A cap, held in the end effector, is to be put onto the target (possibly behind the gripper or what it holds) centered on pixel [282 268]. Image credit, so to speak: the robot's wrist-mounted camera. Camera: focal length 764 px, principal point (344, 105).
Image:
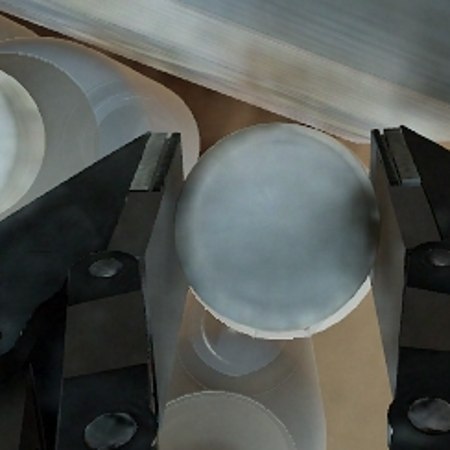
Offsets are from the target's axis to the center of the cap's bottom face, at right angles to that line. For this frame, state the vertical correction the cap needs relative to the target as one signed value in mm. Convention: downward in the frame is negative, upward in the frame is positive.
-7 mm

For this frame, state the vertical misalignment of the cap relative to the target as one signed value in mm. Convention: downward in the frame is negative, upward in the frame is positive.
+7 mm

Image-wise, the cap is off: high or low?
High

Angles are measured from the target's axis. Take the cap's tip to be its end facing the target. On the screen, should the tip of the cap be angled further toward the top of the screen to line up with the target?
Yes

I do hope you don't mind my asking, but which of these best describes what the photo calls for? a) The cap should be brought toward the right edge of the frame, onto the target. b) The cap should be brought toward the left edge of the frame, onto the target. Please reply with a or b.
a

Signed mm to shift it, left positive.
-1 mm

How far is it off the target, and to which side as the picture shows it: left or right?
1 mm to the left
